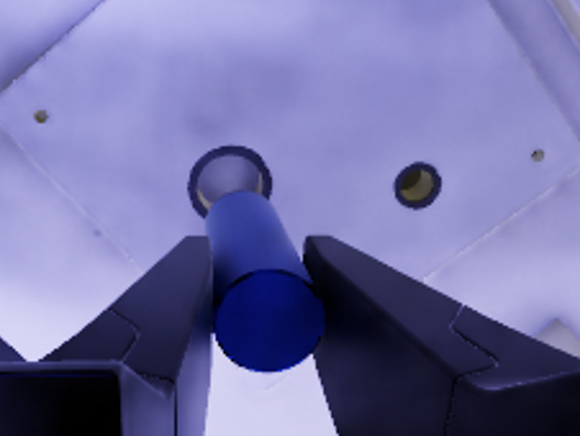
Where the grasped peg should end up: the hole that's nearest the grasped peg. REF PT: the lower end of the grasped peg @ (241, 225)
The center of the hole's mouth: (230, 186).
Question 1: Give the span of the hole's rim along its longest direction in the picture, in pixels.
66 px

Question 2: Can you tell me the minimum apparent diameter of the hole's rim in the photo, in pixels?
62 px

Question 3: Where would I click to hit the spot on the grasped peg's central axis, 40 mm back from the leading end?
(261, 296)

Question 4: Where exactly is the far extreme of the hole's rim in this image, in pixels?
(237, 216)

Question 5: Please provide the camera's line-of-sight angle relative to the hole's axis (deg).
20°

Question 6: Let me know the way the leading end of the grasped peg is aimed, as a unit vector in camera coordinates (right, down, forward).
[-0.03, -0.22, 0.97]

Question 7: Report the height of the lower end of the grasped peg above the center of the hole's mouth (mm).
30.4 mm

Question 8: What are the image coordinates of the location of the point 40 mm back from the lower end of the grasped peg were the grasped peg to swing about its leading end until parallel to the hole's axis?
(265, 322)

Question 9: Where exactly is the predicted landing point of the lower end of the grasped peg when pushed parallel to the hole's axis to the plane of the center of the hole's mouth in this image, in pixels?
(230, 180)

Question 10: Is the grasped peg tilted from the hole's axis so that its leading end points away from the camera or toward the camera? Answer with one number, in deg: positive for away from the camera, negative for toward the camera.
+6

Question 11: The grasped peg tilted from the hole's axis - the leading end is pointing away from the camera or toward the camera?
Away

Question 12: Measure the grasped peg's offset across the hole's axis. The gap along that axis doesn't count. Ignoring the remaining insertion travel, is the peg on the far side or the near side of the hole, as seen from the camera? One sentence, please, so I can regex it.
It is on the near side.

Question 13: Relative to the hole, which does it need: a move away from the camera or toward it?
away
